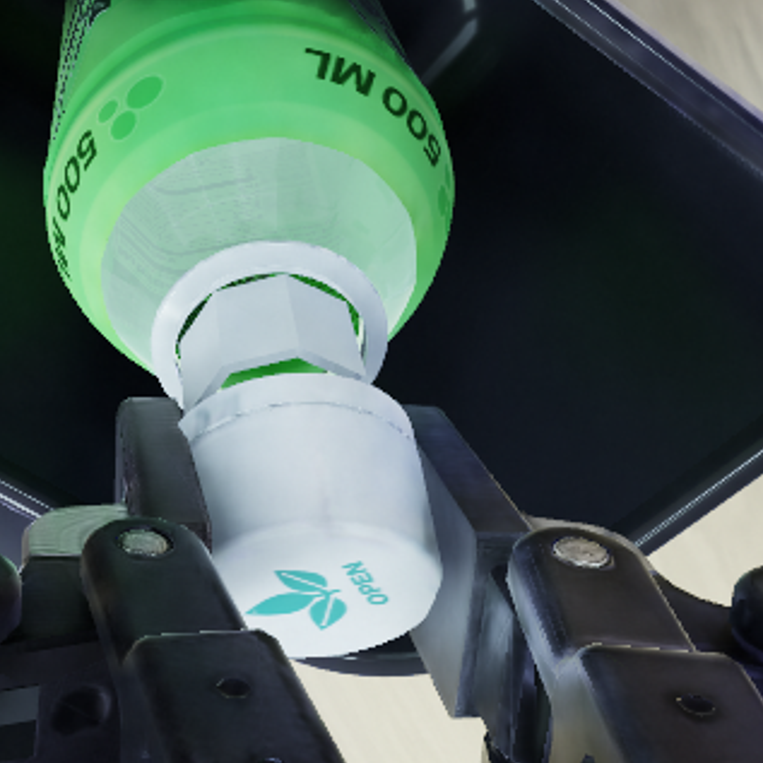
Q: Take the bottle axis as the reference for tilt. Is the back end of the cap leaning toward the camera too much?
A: No

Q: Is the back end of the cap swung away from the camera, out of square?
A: Yes

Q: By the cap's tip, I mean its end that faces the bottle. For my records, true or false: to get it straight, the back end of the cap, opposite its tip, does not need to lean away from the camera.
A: True
